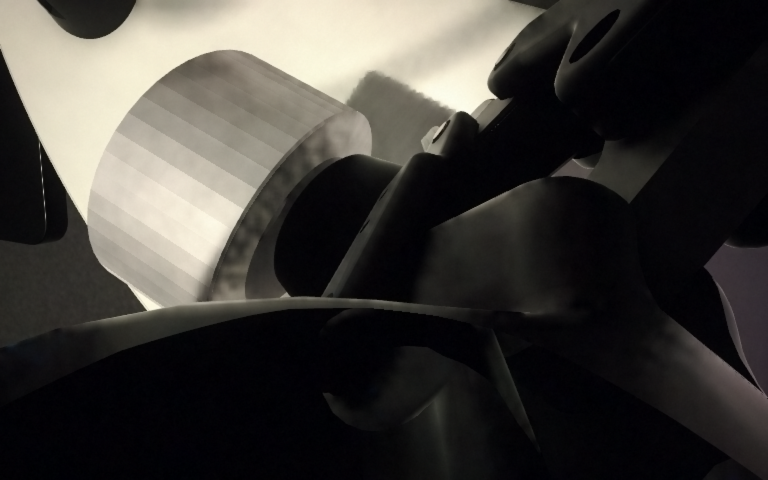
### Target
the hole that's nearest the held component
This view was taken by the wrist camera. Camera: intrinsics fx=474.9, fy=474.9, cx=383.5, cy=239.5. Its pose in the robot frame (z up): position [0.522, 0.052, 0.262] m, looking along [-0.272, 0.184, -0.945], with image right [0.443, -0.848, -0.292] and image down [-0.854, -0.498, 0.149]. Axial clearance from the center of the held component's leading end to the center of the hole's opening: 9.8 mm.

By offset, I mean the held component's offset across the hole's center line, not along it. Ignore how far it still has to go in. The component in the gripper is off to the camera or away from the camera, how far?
To the camera, 12.6 mm.
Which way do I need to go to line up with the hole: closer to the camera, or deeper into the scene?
Deeper into the scene.
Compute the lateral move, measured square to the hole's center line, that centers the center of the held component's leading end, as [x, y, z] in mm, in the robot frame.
[-11.3, 0.0, -9.4]
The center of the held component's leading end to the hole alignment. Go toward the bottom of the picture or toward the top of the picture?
down
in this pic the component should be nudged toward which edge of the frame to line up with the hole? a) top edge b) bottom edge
b
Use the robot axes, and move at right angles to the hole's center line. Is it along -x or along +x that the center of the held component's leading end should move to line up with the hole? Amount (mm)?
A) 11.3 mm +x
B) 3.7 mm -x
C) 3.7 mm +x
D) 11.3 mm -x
D
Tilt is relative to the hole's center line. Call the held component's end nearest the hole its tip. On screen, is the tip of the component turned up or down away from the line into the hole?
up
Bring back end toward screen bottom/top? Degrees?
Toward screen top, 3°
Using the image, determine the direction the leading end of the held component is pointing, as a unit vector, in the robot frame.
[-0.01, 0.98, -0.19]
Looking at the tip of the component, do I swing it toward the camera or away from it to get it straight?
Toward
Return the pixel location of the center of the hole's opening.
[302, 234]
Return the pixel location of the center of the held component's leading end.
[329, 222]
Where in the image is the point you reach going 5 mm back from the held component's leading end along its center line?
[341, 230]
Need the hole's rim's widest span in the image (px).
173
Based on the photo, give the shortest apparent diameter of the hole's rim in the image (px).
59
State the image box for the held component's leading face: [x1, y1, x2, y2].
[271, 152, 377, 287]
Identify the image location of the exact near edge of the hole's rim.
[271, 218]
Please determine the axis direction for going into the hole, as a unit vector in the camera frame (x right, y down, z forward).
[-0.85, -0.50, 0.18]
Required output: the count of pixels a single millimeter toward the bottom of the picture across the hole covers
3.0
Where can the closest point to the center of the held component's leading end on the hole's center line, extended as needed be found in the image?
[326, 248]
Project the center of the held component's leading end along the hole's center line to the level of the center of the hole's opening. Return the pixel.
[303, 207]
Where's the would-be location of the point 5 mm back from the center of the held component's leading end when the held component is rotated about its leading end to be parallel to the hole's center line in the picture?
[342, 230]
